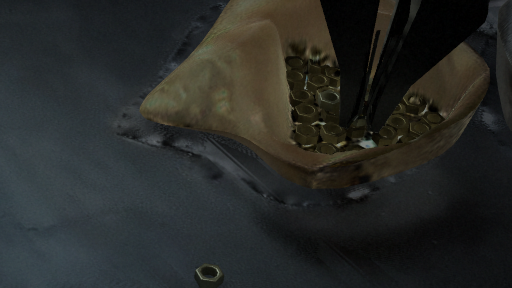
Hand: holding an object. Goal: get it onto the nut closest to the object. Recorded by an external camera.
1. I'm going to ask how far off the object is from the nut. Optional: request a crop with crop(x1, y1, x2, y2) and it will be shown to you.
crop(310, 60, 410, 160)
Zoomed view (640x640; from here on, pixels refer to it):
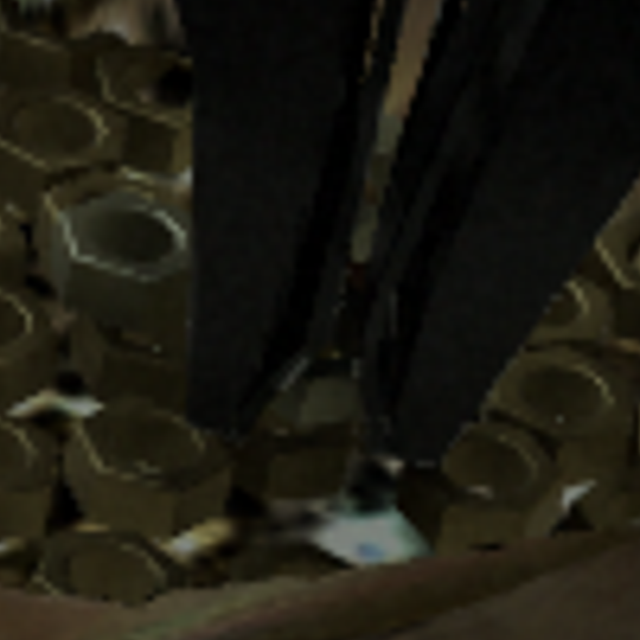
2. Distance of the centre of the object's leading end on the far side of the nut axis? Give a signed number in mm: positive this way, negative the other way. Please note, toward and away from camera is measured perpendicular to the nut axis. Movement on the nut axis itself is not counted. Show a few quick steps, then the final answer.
Bottom at (306, 372), nut at (287, 403)
Gap along the axis ≈ 5.5 mm
Pushed straight on, it lands at (289, 452)
Its miss has a component of 46.9 px to the near side
Scale that way ≈ 10.77 px/mm
Offset = 46.9 / 10.77 = 4.4 mm
Answer: -4.4
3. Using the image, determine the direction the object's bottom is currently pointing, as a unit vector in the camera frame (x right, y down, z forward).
[-0.17, 0.69, 0.71]
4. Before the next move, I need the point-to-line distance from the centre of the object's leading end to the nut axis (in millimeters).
4.4 mm
